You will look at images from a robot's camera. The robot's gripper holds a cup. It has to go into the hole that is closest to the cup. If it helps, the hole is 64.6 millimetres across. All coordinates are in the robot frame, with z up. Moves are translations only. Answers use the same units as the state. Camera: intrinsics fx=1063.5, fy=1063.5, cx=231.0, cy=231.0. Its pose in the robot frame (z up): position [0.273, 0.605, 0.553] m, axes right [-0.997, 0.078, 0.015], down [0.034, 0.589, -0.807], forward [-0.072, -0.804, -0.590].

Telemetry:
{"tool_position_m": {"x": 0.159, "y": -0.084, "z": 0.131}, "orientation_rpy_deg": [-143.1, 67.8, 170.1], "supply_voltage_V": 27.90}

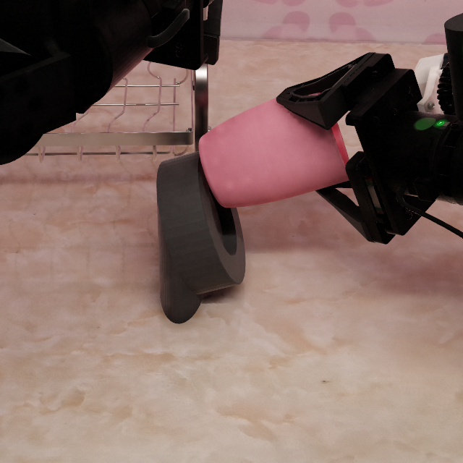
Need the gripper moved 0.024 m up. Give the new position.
{"x": 0.159, "y": -0.084, "z": 0.155}
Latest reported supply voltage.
27.90 V
